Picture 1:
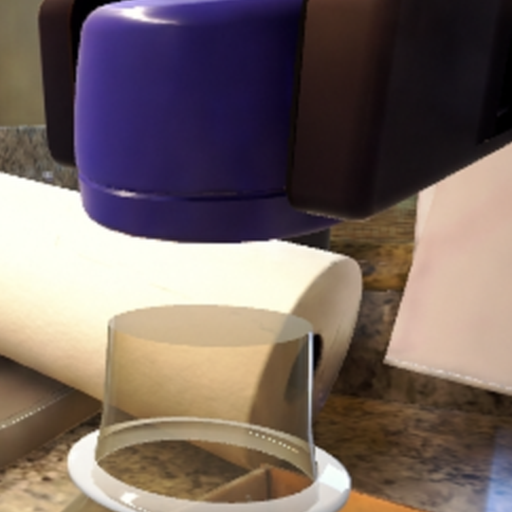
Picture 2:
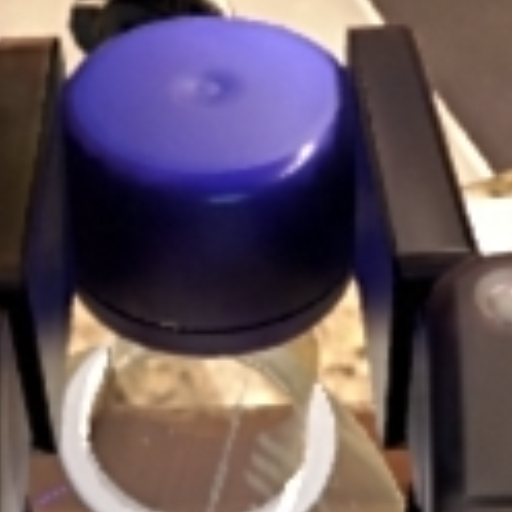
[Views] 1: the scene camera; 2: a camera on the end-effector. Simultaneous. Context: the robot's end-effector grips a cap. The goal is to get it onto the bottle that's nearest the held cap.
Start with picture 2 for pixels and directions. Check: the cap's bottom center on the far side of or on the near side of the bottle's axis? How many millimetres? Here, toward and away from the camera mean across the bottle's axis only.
far side, 1.5 mm
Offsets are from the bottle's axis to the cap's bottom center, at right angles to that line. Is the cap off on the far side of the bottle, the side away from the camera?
Yes
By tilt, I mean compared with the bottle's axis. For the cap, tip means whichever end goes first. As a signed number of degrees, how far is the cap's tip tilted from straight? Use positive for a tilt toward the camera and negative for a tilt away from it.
+8°
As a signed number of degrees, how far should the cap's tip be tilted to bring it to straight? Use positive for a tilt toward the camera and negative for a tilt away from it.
-8°
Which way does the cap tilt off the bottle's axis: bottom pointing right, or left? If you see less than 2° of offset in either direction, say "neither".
right
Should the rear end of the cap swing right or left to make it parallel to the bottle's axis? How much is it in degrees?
right, 8°
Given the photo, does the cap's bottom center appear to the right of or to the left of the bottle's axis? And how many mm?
left, 2.3 mm
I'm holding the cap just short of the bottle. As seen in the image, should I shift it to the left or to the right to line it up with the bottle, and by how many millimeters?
To the right, 2.3 mm
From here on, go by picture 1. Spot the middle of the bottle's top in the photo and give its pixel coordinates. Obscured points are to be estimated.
(206, 322)
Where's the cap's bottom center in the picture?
(215, 203)
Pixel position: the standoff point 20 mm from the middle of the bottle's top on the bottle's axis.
(212, 151)
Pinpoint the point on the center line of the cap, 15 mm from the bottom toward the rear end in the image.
(221, 63)
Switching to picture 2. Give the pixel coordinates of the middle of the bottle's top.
(216, 348)
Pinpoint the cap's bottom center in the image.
(211, 257)
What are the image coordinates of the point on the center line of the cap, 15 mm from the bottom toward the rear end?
(209, 144)
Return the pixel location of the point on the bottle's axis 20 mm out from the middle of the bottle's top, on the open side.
(239, 239)
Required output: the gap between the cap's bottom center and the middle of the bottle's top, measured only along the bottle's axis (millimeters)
14.4 mm
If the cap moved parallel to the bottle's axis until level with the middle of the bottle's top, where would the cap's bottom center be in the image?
(197, 334)
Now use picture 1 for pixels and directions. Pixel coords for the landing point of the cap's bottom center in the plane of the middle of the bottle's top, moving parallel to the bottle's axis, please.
(210, 327)
